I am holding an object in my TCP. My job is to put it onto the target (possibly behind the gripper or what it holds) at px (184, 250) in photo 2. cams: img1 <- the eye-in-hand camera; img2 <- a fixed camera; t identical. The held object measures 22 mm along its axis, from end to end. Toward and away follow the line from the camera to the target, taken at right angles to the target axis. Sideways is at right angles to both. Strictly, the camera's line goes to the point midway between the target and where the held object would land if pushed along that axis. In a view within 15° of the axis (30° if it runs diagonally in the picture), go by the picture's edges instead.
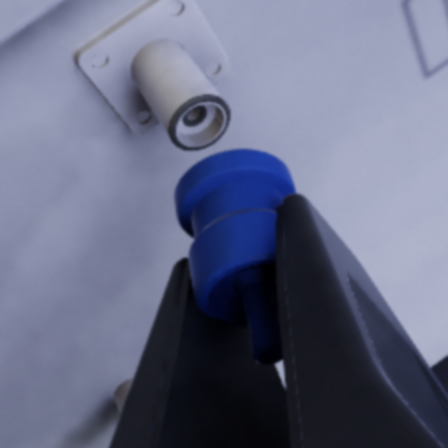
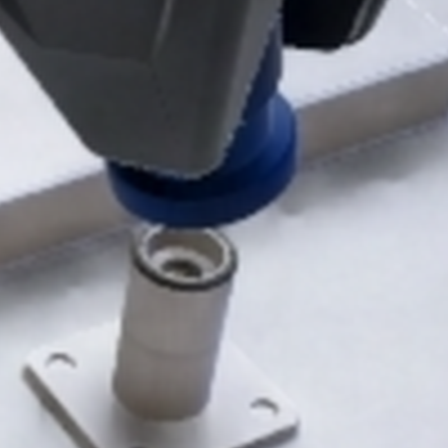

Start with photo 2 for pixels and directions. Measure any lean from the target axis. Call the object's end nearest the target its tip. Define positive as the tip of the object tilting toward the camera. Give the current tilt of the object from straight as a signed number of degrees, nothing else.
-10
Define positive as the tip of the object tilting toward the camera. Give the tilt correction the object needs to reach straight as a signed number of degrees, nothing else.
10
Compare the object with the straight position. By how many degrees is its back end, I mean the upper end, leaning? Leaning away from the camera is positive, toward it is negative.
-10°
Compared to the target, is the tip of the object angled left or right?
Right.
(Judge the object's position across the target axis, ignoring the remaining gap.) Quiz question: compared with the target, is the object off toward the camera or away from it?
Toward it
